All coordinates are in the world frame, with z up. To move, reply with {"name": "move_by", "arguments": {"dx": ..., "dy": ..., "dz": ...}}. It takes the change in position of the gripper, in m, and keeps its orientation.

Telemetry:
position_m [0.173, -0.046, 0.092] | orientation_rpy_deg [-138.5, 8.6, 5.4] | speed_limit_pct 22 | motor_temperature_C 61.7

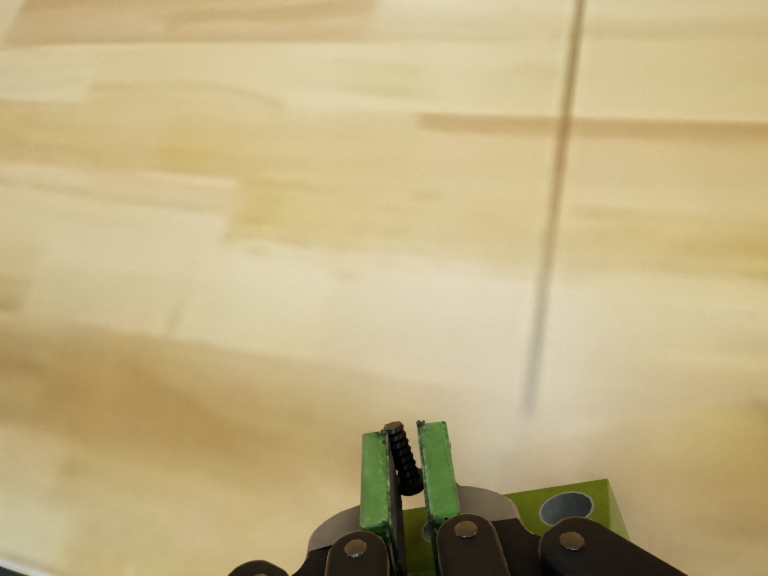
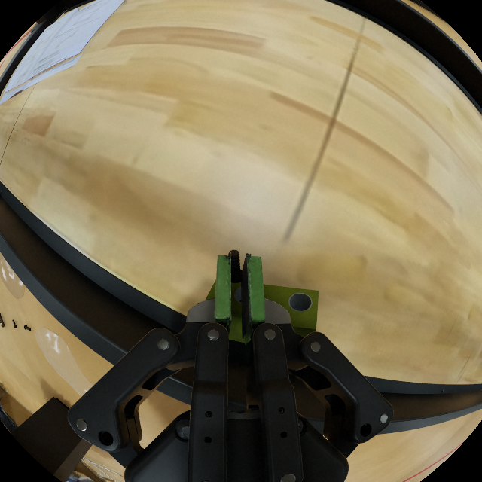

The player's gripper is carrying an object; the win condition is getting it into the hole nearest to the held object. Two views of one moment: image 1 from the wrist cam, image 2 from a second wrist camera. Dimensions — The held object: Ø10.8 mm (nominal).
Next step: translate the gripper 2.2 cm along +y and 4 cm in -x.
{"name": "move_by", "arguments": {"dx": -0.040, "dy": 0.022, "dz": 0.000}}

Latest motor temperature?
61.7 C
